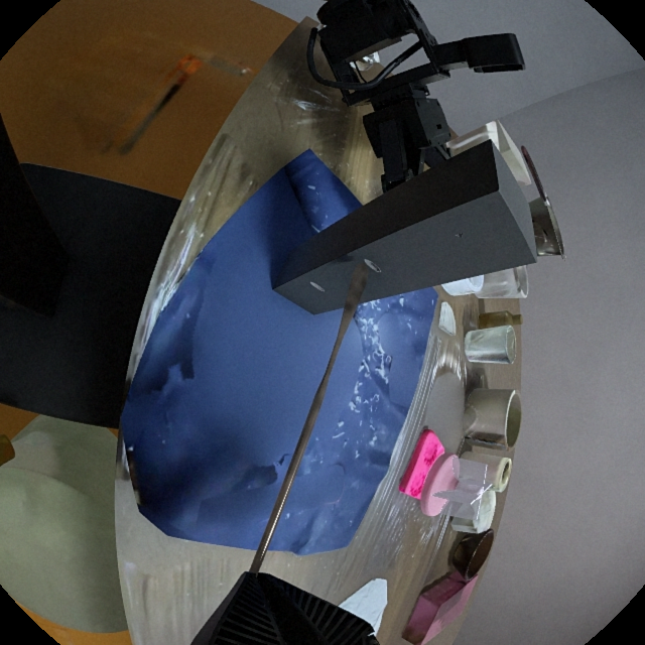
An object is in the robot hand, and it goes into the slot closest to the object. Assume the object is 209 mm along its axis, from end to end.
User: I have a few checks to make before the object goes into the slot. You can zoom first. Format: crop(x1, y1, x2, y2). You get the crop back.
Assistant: crop(300, 220, 410, 330)
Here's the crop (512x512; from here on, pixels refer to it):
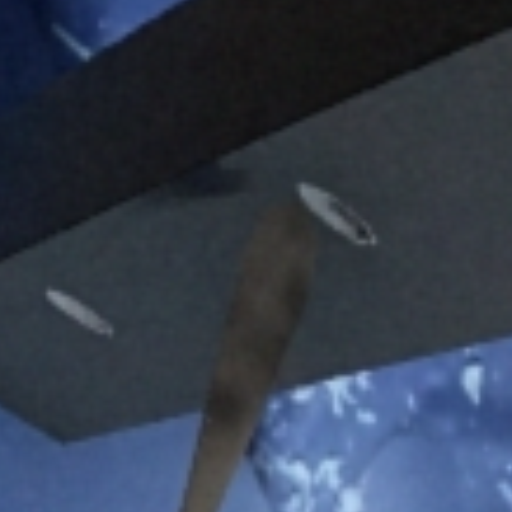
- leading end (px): [300, 204]
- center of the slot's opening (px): [337, 215]
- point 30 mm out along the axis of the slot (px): [266, 444]
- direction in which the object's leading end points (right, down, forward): [0.32, -0.88, 0.36]
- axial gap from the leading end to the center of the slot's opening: 4.6 mm
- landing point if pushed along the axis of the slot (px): [311, 171]
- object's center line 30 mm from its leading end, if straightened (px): [221, 446]
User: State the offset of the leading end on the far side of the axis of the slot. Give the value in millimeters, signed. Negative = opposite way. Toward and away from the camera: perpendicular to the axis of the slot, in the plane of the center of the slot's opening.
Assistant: -6.6
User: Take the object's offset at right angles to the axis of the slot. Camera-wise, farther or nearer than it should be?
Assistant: Nearer
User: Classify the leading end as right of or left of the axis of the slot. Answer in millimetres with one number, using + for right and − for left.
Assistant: -4.2
